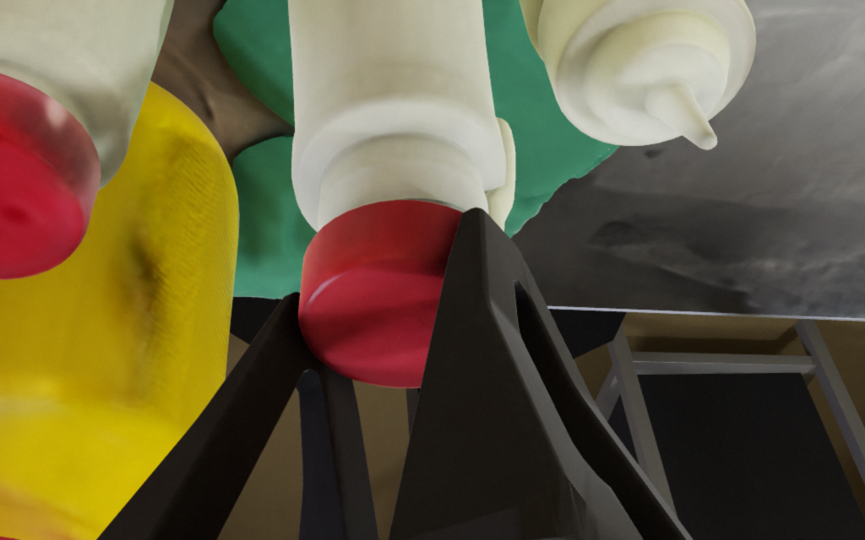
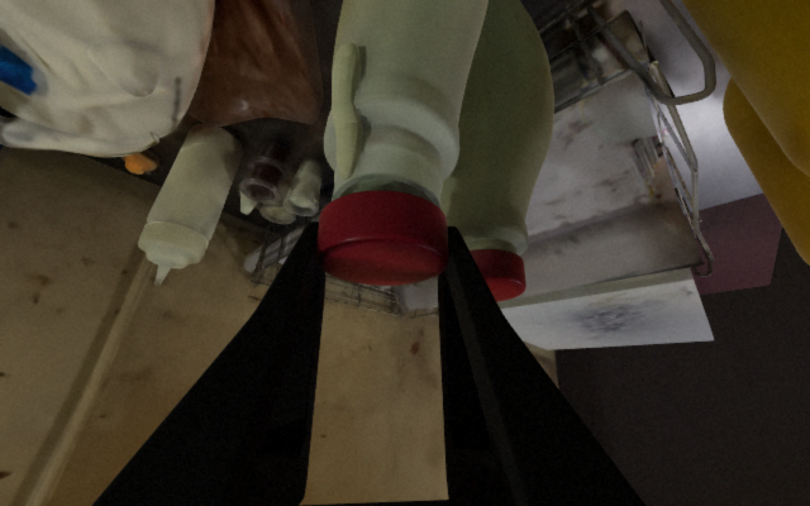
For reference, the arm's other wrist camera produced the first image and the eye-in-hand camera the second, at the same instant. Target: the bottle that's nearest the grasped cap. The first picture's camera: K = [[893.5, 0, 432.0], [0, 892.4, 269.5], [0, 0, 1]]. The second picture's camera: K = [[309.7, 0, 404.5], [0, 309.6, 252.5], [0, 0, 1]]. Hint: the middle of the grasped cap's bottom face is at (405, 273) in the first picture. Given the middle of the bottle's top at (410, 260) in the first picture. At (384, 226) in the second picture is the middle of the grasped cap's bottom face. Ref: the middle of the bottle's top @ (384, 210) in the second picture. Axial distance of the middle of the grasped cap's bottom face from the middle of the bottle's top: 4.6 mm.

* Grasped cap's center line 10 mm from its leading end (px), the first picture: (404, 314)
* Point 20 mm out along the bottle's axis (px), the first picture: (417, 343)
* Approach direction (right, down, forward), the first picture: [-0.08, -0.74, 0.66]
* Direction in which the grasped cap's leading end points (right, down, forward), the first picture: [-0.01, -0.74, 0.68]
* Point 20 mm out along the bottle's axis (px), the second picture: (378, 270)
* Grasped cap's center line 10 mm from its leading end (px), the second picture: (383, 256)
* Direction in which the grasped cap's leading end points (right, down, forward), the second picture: [0.00, -0.92, 0.39]
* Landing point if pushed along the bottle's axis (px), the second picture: (385, 213)
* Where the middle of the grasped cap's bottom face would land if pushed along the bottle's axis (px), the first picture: (403, 255)

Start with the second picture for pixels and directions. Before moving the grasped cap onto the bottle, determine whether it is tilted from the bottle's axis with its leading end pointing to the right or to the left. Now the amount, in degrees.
Left, 3°

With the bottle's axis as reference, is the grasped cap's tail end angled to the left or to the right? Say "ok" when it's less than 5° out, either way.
ok

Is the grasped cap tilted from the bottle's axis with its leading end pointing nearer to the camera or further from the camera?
Nearer

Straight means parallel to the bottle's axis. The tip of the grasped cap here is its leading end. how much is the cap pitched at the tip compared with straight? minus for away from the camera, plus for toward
+3°

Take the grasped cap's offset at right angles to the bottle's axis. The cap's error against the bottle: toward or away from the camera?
Away
